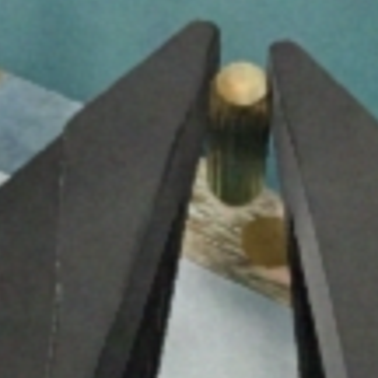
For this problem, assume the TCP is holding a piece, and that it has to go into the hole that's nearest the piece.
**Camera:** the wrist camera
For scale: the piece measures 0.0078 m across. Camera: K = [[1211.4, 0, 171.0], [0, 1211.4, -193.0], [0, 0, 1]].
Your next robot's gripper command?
Swing the piece's rear end 6° further from the camera, pivoting on its bottom. Move the piece 5.5 mm to the right and 1.6 mm nearer to the camera. Then guide it straight in.
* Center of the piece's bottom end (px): (235, 187)
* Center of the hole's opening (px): (270, 241)
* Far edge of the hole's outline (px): (272, 215)
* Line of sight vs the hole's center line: 33°
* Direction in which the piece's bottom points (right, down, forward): [0.00, 0.73, 0.69]
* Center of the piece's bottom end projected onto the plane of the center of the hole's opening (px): (231, 225)
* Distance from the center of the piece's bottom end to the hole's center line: 5.8 mm
